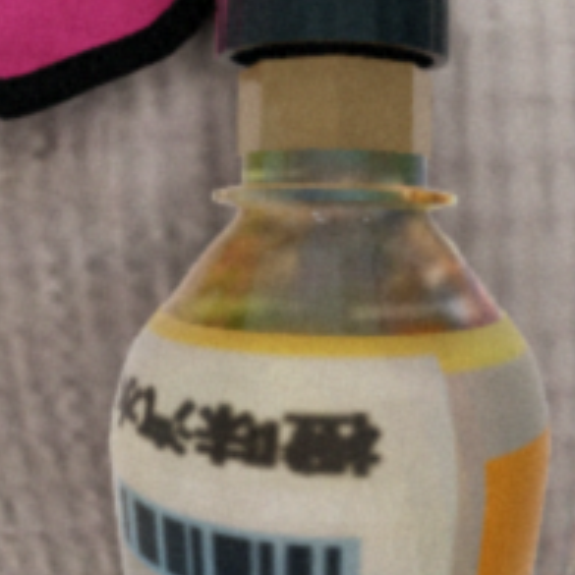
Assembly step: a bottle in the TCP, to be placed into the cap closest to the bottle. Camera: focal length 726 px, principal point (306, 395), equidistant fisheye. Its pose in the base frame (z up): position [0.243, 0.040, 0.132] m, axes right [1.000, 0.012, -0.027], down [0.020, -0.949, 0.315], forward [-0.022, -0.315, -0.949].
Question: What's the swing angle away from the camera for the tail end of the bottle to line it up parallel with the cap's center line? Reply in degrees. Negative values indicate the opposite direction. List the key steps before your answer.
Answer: If it were straight, the bottle would be seen about 82° from end-on
It's seen about 80° from end-on
Its tail end leans 82 - 80 = 2° closer to the camera, so its leading end points farther from the camera
So: 2

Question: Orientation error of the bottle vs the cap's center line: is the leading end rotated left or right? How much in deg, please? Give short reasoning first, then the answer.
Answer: Leading end at (335, 73)
50 mm back along its center line: (330, 428)
If it were straight, that would be at (328, 423)
The difference has a component of 1.7 px right
At about 6.86 px/mm, that's 1.7 / 6.86 = 0.2 mm
Its tail end leans asin(0.2 / 50) = 0° that way
So: 0°

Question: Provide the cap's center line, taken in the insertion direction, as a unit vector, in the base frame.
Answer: [0.00, 1.00, -0.02]

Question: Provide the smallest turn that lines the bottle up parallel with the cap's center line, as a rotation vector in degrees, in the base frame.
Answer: [2, 0, 0]
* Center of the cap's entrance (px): (332, 60)
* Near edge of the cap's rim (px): (332, 41)
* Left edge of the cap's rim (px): (230, 60)
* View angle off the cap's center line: 81°
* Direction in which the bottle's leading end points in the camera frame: [0.01, -0.96, -0.26]
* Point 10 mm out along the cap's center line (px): (331, 131)
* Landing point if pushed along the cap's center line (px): (335, 59)
